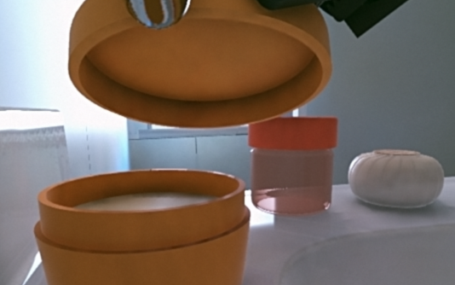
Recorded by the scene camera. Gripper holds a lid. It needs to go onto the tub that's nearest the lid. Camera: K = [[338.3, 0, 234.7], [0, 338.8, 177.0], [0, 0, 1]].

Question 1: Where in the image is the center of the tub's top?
[148, 184]
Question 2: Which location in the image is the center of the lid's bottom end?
[204, 91]
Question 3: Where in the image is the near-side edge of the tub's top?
[139, 212]
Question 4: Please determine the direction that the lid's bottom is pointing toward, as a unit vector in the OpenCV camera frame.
[0.05, 0.98, -0.17]
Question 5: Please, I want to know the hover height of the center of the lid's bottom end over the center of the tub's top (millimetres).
31 mm
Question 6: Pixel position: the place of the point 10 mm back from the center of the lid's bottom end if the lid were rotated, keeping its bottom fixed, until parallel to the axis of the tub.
[204, 55]
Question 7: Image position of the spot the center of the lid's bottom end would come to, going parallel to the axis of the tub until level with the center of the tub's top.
[206, 192]
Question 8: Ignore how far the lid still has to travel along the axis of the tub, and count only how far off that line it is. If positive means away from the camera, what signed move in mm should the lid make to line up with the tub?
+15 mm
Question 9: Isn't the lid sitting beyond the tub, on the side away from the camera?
No
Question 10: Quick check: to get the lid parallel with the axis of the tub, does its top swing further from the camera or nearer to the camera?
nearer
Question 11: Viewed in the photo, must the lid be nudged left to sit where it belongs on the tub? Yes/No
Yes
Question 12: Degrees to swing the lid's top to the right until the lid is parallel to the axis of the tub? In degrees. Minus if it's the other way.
-1
